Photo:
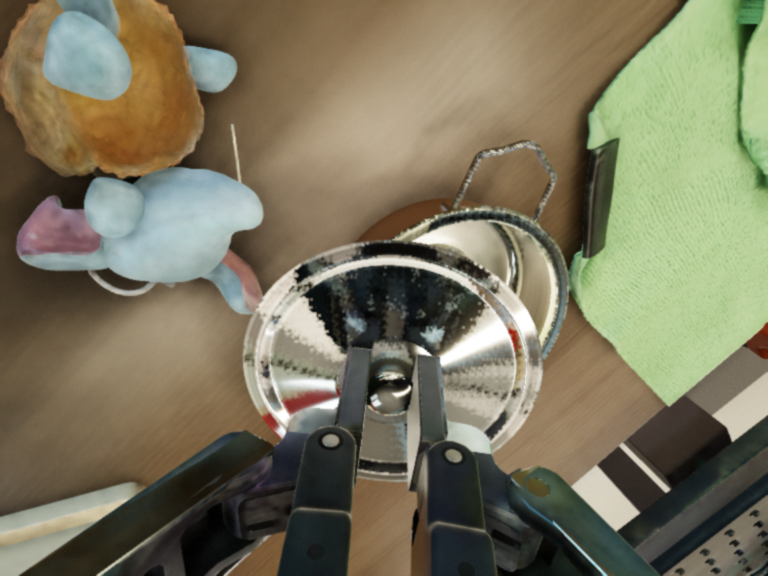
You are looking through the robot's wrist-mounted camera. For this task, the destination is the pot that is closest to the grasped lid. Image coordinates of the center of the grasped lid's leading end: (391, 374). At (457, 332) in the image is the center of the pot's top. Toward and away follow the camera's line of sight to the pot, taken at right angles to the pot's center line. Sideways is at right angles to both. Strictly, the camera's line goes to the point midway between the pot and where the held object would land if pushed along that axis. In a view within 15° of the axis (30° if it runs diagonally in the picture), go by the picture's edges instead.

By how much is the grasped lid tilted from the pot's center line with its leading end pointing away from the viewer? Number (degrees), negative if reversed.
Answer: 12
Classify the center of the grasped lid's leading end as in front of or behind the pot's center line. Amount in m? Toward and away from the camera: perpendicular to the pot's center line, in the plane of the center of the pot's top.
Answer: 0.0176 m in front
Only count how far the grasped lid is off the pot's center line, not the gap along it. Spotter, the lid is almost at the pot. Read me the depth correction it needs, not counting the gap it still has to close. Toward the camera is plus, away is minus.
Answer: -17.6 mm
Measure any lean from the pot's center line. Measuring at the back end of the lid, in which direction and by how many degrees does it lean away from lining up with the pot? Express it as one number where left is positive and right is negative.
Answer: +18°
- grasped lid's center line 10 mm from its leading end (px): (389, 393)
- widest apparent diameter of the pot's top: 265 px
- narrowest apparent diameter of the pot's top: 197 px
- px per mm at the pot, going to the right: 2.6
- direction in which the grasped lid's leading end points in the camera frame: [0.05, -0.47, 0.88]
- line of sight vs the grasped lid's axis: 38°
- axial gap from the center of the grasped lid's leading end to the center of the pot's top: 0.0169 m
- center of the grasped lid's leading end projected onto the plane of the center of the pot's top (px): (375, 345)
